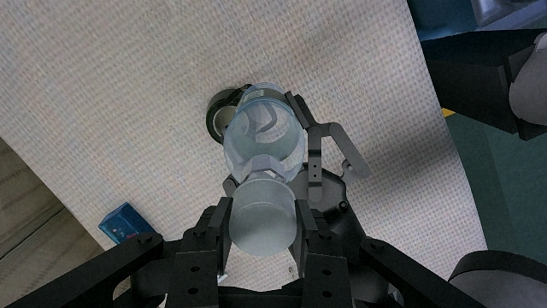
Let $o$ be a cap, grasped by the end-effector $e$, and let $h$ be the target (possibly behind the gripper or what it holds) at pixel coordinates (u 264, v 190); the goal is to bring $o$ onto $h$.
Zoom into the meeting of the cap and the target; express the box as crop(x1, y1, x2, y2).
crop(210, 120, 320, 230)
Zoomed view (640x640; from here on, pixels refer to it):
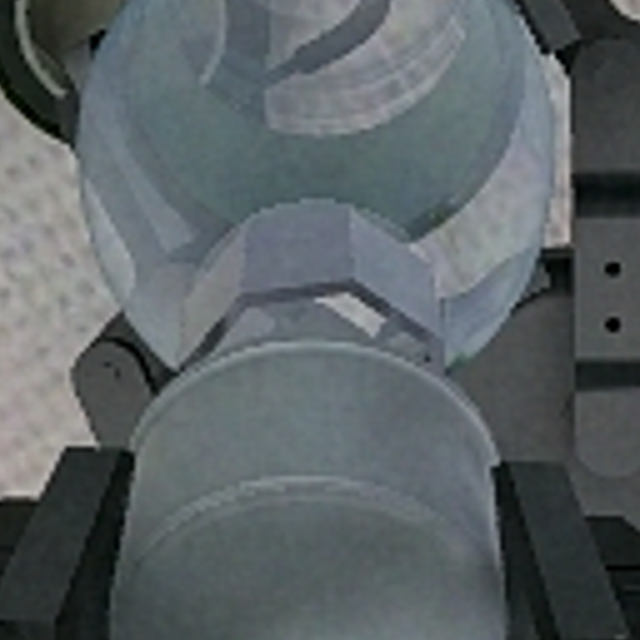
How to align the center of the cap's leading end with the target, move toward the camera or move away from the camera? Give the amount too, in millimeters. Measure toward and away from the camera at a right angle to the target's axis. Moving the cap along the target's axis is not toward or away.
toward, 4.5 mm
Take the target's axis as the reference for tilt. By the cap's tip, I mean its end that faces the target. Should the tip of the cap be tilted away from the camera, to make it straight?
Yes
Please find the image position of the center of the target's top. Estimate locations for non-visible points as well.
(316, 408)
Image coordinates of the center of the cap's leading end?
(313, 489)
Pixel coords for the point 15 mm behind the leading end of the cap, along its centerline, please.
(309, 597)
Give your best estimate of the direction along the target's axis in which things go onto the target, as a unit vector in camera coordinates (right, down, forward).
[-0.02, -0.36, 0.93]
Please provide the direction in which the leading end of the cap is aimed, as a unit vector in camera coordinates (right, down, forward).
[-0.01, -0.44, 0.90]
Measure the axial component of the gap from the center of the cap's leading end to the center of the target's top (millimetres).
7.2 mm
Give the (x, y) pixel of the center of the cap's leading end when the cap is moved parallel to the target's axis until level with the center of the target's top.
(314, 450)
